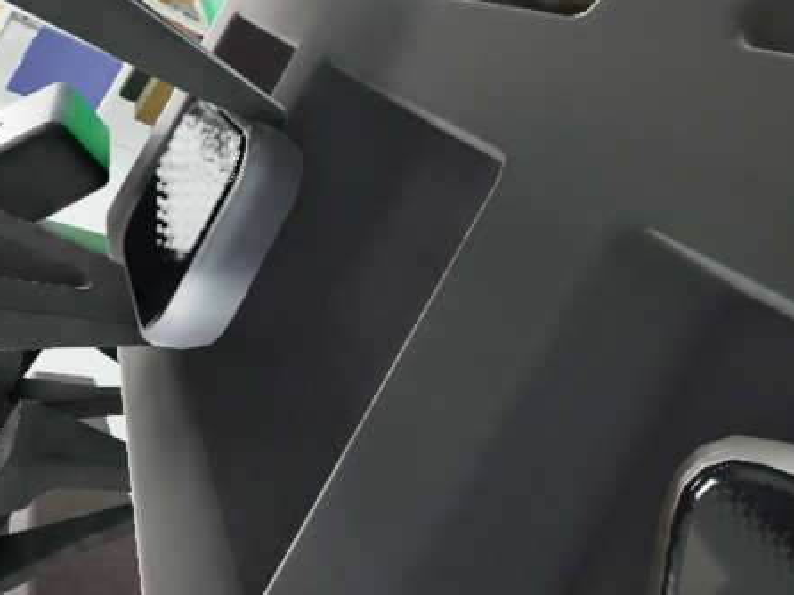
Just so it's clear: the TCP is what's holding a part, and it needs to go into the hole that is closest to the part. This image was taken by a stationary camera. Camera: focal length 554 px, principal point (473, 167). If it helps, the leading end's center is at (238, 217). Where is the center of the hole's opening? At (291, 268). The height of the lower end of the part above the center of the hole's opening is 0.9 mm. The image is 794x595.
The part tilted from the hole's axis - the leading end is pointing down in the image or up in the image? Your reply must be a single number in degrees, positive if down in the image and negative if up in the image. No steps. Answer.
-0.5

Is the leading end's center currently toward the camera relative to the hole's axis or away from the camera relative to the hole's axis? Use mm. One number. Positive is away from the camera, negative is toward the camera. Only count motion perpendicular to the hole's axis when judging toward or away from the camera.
24.6

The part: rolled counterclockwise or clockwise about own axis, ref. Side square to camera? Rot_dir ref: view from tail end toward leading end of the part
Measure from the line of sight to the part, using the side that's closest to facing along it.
clockwise

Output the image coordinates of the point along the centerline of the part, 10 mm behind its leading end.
(183, 199)

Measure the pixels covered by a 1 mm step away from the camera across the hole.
3.2

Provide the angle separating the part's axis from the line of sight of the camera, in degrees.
68.6 degrees

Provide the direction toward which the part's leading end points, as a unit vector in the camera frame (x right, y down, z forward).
[0.67, 0.36, 0.65]

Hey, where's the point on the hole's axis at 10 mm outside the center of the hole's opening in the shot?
(227, 250)

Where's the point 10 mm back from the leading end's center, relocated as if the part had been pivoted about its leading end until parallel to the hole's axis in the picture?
(183, 199)

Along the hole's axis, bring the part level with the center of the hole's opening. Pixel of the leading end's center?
(242, 219)
